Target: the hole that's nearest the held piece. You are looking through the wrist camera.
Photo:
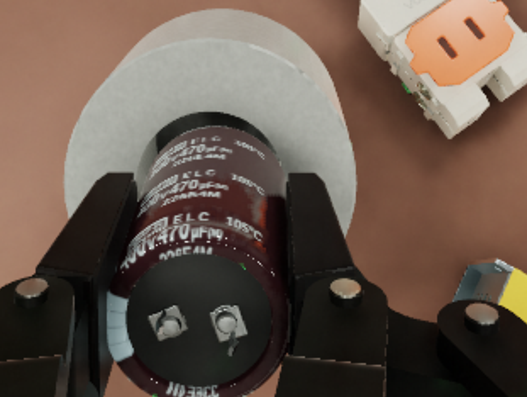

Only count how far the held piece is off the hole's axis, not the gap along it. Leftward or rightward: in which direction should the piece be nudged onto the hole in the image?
Leftward

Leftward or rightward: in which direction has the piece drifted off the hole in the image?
Rightward

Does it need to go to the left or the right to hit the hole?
left

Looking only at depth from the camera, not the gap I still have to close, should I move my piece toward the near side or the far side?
Toward the far side.

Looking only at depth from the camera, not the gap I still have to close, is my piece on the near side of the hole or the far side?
It's on the near side.

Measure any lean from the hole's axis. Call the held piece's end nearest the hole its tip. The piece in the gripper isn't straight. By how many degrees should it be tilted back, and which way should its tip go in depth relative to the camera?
4.0°, tip away from the camera

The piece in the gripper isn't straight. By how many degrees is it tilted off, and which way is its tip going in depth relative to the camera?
4.0°, tip toward the camera

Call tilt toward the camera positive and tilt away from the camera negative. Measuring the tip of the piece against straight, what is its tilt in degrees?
+4.0°
